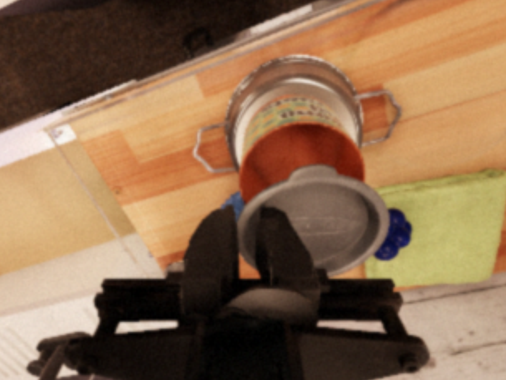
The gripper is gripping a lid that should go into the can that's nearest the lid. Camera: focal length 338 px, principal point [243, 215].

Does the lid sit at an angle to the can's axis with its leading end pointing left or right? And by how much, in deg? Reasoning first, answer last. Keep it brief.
Leading end at [308, 225]
10 mm back along its center line: [311, 242]
If it were straight, that would be at [310, 239]
The difference has a component of 0.5 px right
At about 2.41 px/mm, that's 0.5 / 2.41 = 0.2 mm
Its rear end leans asin(0.2 / 10) = 1° that way, so its leading end points left
Final answer: Left, 1 degree

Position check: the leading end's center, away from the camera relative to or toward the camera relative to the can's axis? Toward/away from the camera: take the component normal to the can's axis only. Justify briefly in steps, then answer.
Leading end at [308, 225], can at [300, 182]
Gap along the axis ≈ 28.3 mm
Pushed straight in, it lands at [302, 194]
Its miss has a component of 11.9 px away from the camera
Scale that way ≈ 1.71 px/mm
Offset = 11.9 / 1.71 = 7.0 mm
Final answer: Away

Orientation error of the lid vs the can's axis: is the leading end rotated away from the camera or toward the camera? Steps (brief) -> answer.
If it were straight, the lid would be seen about 35° from end-on
It's seen about 46° from end-on
Its rear end leans 46 - 35 = 11° away from the camera, so its leading end points toward the camera
Final answer: Toward
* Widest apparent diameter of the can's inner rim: 123 px
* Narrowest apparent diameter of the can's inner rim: 105 px
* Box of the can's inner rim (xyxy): [240, 123, 361, 231]
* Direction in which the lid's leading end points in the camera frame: [-0.01, -0.69, 0.72]
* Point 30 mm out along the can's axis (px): [306, 215]
